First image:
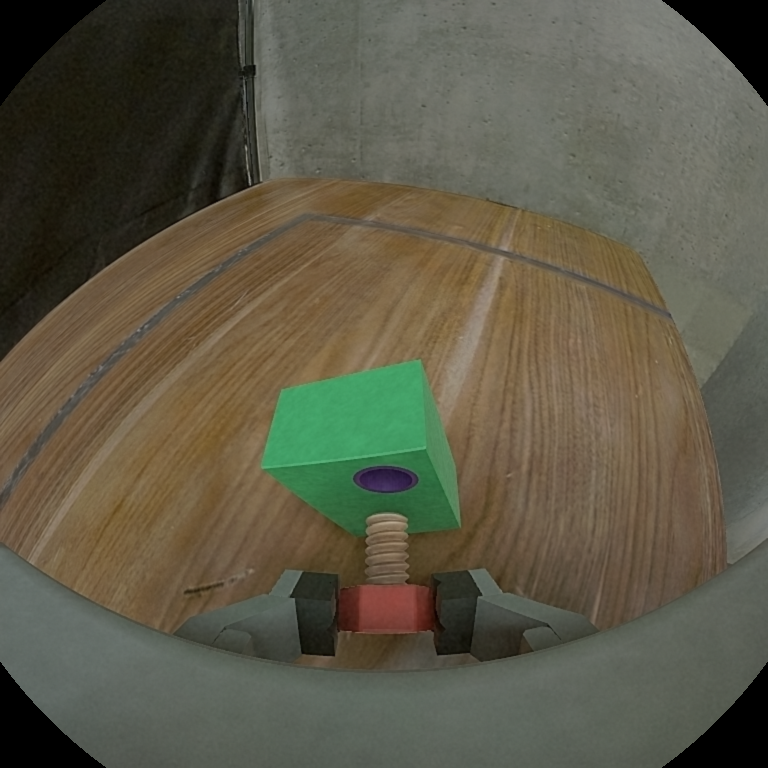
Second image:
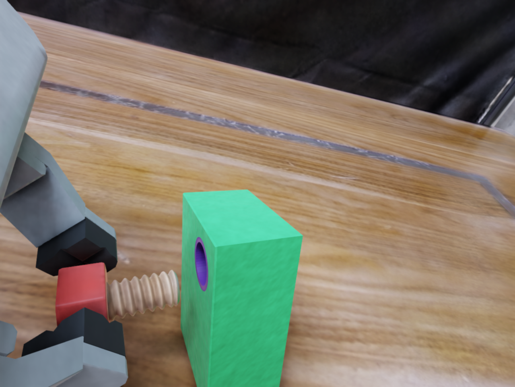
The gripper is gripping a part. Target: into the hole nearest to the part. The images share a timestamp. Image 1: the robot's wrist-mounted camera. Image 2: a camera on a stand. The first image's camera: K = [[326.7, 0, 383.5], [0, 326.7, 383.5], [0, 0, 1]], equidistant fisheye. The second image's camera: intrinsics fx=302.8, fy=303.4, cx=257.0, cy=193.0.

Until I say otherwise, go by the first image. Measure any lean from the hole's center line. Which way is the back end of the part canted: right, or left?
It's canted right.

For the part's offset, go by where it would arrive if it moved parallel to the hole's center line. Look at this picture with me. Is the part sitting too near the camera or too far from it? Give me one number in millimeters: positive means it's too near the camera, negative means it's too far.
-10.0 mm

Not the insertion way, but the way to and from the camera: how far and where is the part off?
10.0 mm too far from the camera

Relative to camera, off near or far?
Far
